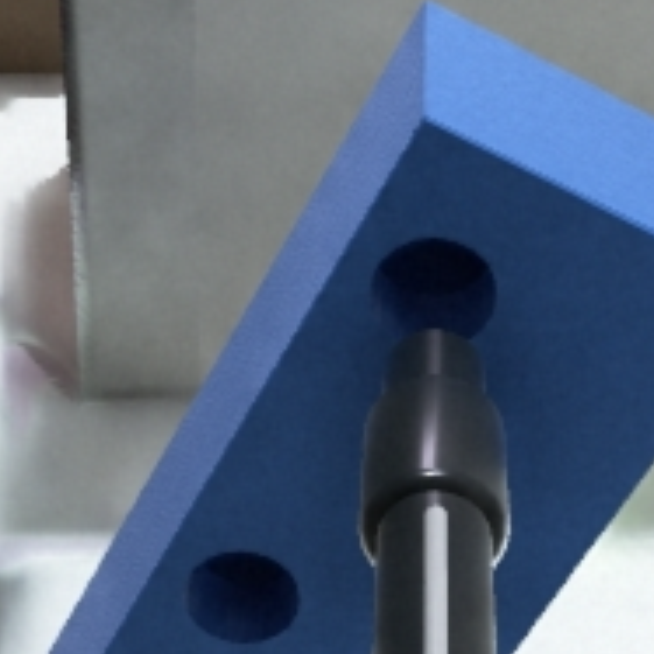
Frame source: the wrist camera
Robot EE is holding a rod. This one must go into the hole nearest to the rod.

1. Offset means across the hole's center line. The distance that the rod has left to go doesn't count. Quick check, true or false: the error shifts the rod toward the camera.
False
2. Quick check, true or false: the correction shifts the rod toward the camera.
True
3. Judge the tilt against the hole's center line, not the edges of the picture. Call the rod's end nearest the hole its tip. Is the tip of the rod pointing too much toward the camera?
No
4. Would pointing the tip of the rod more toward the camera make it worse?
No
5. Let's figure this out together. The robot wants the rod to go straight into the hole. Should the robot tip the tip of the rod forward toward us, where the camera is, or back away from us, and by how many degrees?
Forward toward us, 2 degrees.
